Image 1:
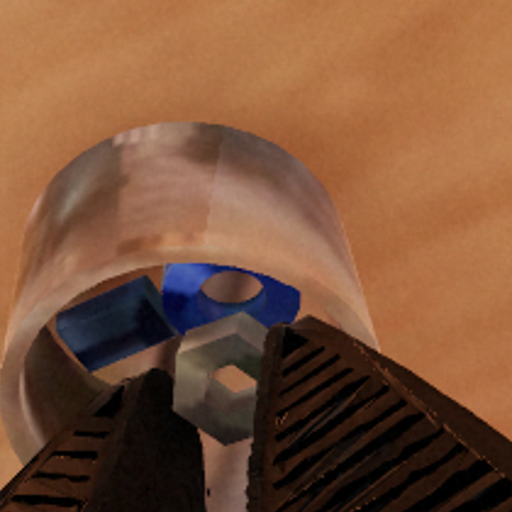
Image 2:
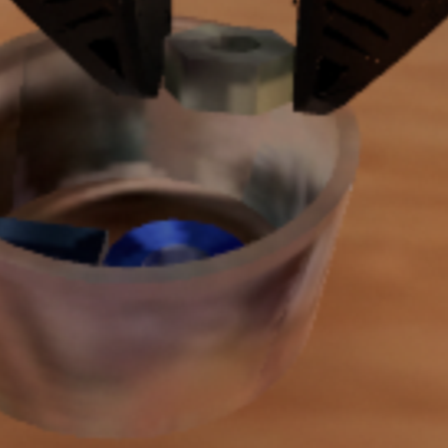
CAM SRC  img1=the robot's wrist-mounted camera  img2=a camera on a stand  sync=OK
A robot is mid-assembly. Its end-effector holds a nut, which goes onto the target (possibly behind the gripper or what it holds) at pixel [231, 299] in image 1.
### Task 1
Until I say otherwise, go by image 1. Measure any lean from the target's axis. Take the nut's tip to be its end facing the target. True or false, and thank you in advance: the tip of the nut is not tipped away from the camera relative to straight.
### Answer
False
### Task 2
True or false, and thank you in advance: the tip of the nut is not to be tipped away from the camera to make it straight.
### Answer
True
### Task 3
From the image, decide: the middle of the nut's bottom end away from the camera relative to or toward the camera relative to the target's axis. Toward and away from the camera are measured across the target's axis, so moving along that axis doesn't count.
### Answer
Toward
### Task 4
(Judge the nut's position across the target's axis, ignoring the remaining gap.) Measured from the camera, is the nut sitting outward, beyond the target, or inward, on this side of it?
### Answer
Inward
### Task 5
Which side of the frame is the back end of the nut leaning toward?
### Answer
Left
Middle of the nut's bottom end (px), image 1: (237, 367)
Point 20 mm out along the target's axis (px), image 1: (229, 420)
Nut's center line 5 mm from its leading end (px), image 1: (229, 390)
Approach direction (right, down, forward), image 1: [0.02, -0.68, 0.74]
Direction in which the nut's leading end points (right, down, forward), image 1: [0.17, -0.48, 0.86]
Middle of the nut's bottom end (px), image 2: (229, 93)
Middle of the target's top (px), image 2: (179, 269)
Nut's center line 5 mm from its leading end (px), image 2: (231, 43)
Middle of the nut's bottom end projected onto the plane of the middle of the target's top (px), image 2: (222, 240)
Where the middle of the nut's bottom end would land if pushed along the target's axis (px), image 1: (238, 254)
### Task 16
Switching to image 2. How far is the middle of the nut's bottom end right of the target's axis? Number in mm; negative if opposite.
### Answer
4.3
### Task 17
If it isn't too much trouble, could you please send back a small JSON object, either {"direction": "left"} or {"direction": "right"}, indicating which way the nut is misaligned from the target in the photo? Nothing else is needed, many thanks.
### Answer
{"direction": "right"}
